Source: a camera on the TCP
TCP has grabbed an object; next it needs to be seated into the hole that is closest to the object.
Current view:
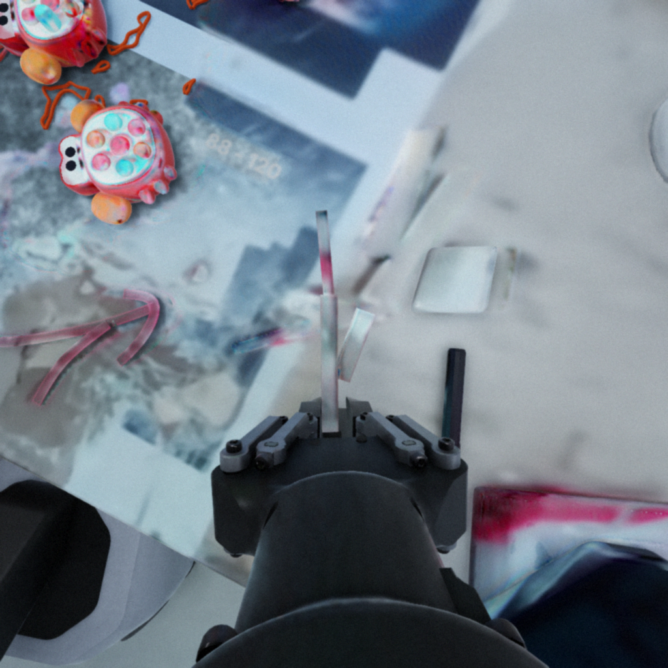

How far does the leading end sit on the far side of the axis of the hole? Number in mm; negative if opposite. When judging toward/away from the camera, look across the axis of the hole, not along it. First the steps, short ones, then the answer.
Leading end at [329, 429], hole at [332, 435]
Gap along the axis ≈ 5.5 mm
Pushed straight in, it lands at [329, 436]
Its miss has a component of 0.5 px towards the camera
Scale that way ≈ 0.94 px/mm
Offset = 0.5 / 0.94 = 0.5 mm
Answer: -0.5
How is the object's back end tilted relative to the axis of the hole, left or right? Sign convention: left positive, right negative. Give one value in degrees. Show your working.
Leading end at [329, 429]
50 mm back along its center line: [327, 359]
If it were straight, that would be at [333, 364]
The difference has a component of 6.0 px left
At about 1.54 px/mm, that's 6.0 / 1.54 = 3.9 mm
Its back end leans asin(3.9 / 50) = 4° that way, so its leading end points right
Answer: 4
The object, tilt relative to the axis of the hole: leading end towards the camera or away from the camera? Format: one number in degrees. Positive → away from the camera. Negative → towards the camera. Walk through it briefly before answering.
If it were straight, the object would be seen about 52° from end-on
It's seen about 63° from end-on
Its back end leans 63 - 52 = 11° away from the camera, so its leading end points towards the camera
Answer: -11
